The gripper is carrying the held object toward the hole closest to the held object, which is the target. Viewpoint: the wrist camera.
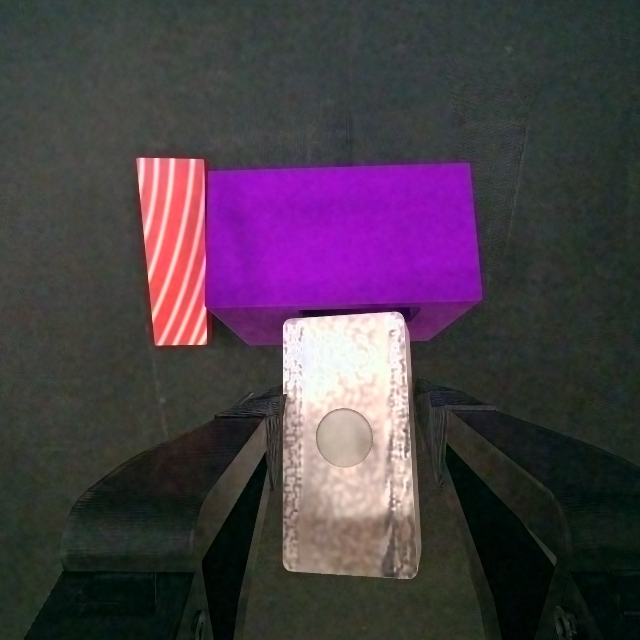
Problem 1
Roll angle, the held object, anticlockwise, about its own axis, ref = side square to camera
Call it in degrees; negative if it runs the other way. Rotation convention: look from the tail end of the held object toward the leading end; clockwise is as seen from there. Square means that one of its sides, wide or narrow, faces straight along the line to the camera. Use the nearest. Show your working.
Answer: Across its leading end, its midline runs from (294, 326) to (405, 319)
Square to the camera, that would run from (292, 324) to (405, 321)
So it's rolled about 11° anticlockwise
Final answer: 11

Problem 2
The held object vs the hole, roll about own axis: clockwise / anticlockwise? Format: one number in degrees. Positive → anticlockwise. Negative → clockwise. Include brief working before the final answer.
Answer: Across its leading end, its midline runs from (294, 326) to (405, 319)
Matched to the hole, that would run from (292, 323) to (405, 322)
So it's rolled about 13° anticlockwise
Final answer: 13

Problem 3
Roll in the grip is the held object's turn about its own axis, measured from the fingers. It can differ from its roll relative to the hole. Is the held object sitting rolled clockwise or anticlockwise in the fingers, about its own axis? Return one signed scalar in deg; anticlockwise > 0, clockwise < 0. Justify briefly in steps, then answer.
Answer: Across its leading end, its midline runs from (294, 326) to (405, 319)
Square in the fingers, that would run from (292, 323) to (405, 322)
So it's rolled about 14° anticlockwise
Final answer: 14

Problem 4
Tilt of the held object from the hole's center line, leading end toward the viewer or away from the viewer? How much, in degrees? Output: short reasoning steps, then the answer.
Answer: If it were straight, the held object would be seen about 79° from end-on
It's seen about 78° from end-on
Its tail end leans 79 - 78 = 1° toward the viewer, so its leading end points away from the viewer
Final answer: 1 deg away

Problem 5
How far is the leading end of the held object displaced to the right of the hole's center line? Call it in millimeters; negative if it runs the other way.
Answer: -3.2

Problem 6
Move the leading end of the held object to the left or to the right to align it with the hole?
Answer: right
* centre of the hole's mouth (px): (358, 316)
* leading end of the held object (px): (348, 322)
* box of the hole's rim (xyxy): [298, 306, 423, 324]
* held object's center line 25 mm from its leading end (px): (350, 403)
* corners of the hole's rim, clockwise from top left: (298, 310), (423, 306), (410, 321), (302, 324)
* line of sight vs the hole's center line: 78 deg
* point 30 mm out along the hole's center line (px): (362, 412)
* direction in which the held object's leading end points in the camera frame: [-0.01, -0.97, 0.22]
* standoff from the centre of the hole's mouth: 2.1 mm
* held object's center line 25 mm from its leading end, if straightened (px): (351, 403)
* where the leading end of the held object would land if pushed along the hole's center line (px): (348, 316)
